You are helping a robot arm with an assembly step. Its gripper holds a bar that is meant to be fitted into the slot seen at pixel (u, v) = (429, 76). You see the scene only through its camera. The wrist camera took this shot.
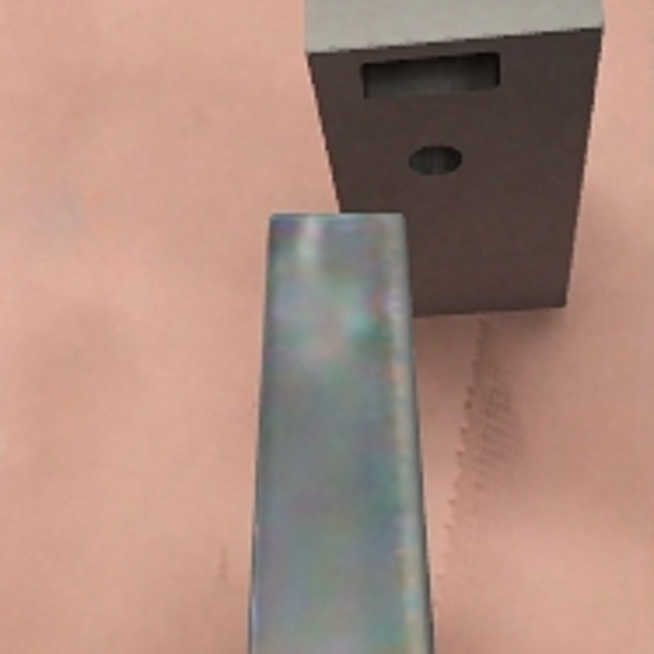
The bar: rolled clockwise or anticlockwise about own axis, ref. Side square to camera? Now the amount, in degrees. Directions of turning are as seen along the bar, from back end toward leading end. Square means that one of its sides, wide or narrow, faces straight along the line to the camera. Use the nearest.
1 deg clockwise
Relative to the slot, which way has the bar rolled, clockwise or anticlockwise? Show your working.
Across its leading end, its midline runs from [269, 231] to [404, 230]
Matched to the slot, that would run from [269, 237] to [404, 224]
So it's rolled about 7° clockwise
Final answer: Clockwise
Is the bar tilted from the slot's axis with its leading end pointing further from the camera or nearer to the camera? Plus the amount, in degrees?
20 deg further
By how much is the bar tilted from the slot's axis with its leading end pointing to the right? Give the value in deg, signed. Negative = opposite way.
-1
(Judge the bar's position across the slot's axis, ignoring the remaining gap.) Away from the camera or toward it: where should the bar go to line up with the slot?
Toward it
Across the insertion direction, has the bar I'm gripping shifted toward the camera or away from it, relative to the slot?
It has shifted away from the camera.
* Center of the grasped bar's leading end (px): [336, 231]
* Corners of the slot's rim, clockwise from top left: [357, 63], [500, 50], [499, 88], [363, 100]
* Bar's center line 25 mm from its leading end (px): [338, 355]
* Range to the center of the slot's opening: 18.9 cm
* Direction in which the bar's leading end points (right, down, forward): [0.01, -0.74, 0.68]
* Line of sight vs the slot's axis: 53 deg
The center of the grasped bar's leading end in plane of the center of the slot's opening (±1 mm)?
No
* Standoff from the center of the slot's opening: 23.3 mm
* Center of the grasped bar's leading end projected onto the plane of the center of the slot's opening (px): [334, 96]
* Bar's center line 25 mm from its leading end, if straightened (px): [339, 391]
